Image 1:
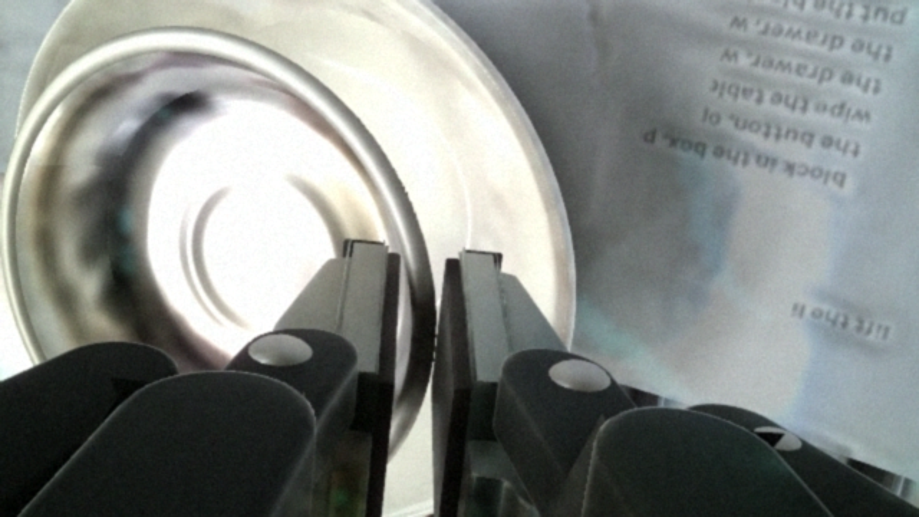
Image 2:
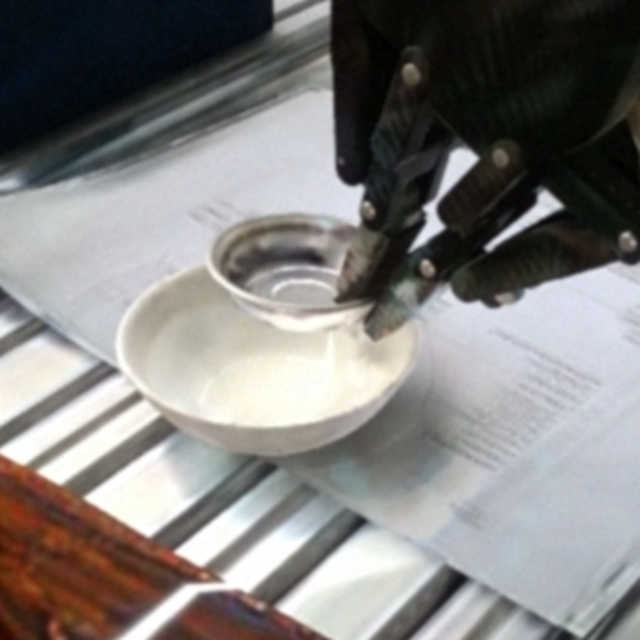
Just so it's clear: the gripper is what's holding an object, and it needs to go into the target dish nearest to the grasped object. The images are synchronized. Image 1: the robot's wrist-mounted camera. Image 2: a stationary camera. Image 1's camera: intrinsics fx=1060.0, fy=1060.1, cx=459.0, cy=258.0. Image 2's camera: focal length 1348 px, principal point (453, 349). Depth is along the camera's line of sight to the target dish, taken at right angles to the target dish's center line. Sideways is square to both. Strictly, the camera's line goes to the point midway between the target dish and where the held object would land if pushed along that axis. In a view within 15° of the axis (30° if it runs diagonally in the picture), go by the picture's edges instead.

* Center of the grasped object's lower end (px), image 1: (263, 258)
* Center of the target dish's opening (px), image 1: (264, 257)
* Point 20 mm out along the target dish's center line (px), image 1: (183, 305)
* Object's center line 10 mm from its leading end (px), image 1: (221, 277)
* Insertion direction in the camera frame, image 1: [0.40, -0.34, 0.85]
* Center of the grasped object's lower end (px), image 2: (304, 298)
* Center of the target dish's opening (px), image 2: (269, 334)
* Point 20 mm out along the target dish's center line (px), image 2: (267, 284)
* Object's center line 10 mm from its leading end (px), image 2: (306, 272)
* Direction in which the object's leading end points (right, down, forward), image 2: [-0.11, 0.84, 0.53]
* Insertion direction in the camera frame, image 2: [-0.05, 0.80, 0.59]
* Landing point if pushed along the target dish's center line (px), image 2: (305, 333)
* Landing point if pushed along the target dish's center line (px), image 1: (317, 225)

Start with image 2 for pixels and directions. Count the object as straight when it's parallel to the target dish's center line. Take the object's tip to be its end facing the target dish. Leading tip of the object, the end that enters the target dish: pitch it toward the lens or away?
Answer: Away

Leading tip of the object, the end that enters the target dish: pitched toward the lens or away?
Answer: Toward the lens

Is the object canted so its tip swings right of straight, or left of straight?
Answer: Left

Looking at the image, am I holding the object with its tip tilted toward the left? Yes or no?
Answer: Yes

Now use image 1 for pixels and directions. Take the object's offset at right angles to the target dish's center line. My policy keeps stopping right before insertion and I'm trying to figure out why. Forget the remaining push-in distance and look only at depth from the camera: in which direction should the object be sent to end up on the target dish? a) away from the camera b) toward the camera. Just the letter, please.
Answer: a

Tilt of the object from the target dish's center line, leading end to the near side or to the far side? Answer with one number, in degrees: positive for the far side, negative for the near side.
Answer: +4

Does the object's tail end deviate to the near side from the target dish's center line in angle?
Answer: Yes
